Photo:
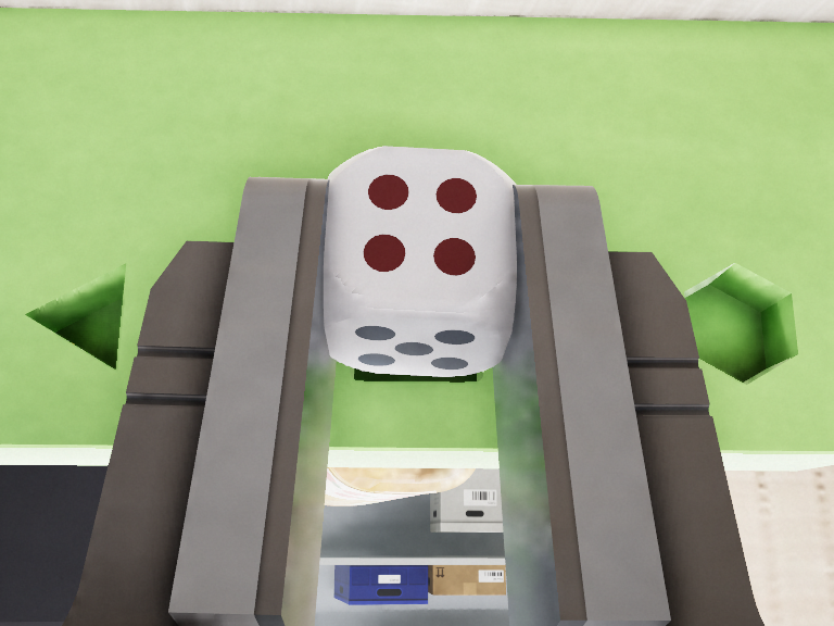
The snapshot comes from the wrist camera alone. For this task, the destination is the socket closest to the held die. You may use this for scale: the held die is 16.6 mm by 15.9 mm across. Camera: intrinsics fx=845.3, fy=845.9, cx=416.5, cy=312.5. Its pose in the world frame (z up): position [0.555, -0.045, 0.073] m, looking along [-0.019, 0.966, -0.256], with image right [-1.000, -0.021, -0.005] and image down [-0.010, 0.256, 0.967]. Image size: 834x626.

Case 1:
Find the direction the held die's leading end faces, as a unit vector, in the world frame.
[0.01, 0.99, 0.14]
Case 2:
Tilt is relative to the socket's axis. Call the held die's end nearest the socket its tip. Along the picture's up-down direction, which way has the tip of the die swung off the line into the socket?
Downward
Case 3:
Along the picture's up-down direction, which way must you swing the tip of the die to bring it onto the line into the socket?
Upward
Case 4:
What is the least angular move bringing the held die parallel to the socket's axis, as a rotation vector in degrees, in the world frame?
[-8, 0, 0]
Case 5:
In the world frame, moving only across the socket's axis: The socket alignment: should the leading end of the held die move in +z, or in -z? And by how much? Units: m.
-z, 0.0048 m
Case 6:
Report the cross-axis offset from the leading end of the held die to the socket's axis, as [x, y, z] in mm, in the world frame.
[-0.7, 0.0, -4.8]
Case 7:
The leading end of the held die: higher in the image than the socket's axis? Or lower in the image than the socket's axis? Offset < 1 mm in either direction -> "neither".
Lower
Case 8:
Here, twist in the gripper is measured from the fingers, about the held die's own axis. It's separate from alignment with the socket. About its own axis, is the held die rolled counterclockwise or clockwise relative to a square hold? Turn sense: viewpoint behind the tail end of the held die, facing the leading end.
Clockwise
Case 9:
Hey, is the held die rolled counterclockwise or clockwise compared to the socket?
Clockwise
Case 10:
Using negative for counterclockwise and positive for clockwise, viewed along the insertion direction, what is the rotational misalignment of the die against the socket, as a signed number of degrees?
+2°
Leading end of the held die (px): (415, 303)
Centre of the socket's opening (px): (417, 319)
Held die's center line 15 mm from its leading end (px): (420, 233)
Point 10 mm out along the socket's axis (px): (419, 298)
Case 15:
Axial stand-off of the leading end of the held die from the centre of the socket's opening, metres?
Hard to tell when looking along the axis: about 0.0160 to 0.0280 m. A side view would help.
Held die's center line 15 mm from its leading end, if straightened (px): (419, 255)
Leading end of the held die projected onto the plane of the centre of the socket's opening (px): (411, 354)
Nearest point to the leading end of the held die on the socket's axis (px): (422, 258)
